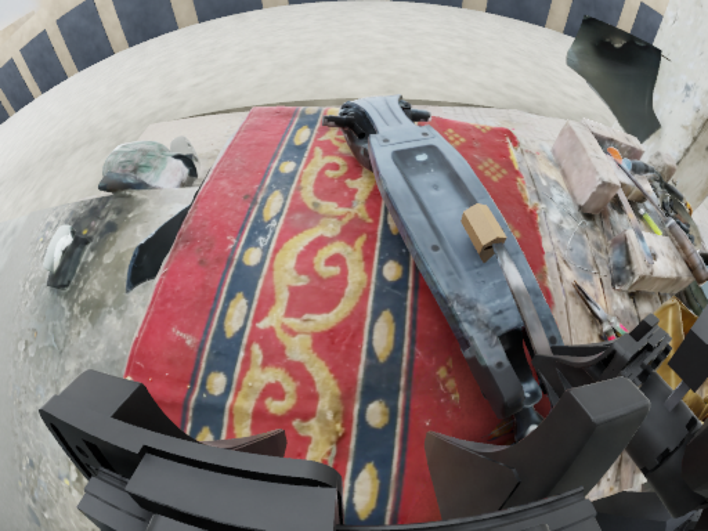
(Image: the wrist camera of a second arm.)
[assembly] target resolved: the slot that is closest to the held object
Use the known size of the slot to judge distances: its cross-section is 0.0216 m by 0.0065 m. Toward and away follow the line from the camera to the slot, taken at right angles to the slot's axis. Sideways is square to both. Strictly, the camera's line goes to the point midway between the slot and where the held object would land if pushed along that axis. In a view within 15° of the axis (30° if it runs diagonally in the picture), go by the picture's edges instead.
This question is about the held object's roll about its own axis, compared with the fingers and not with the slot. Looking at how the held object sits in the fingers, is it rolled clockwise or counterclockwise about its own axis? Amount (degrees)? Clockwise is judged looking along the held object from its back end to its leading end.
Unclear from this view: somewhere between 13.0 degrees clockwise and 26.0 degrees counterclockwise. I'd look again from closer, or from another side.
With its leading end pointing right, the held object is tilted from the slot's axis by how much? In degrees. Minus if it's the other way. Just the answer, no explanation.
+3.4
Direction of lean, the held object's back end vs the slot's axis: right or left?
left
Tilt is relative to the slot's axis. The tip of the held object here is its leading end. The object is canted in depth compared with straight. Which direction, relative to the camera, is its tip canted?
Toward the camera
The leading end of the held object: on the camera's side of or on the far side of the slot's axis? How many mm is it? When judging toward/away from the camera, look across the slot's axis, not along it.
Hard to tell from this view: probably between 15 mm to the camera's side and 2 mm to the far side. A closer look or another angle would help.
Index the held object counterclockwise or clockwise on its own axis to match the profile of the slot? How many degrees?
Unclear from this view: somewhere between 5.0 degrees clockwise and 33.0 degrees counterclockwise. I'd look again from closer, or from another side.
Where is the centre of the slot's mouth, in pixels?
[493, 246]
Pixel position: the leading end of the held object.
[496, 243]
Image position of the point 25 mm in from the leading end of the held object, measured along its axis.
[506, 263]
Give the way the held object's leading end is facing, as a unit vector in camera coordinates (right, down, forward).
[-0.26, -0.87, 0.41]
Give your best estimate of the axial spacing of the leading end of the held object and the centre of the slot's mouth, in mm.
1
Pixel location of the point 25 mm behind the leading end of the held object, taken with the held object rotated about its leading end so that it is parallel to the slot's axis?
[507, 262]
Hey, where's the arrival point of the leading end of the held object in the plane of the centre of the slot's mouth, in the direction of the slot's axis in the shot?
[496, 243]
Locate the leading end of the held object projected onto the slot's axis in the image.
[493, 246]
